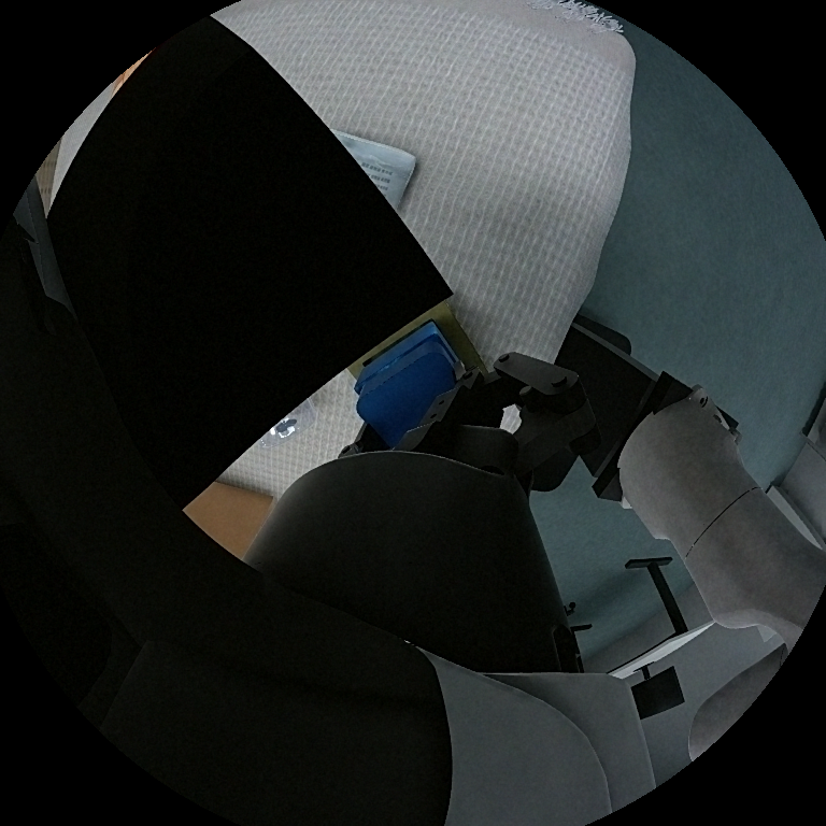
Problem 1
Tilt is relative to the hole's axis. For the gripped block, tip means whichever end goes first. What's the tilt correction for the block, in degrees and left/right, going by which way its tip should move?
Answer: 1.7° right
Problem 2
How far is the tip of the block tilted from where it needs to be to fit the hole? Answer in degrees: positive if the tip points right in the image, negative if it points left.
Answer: -1.7°
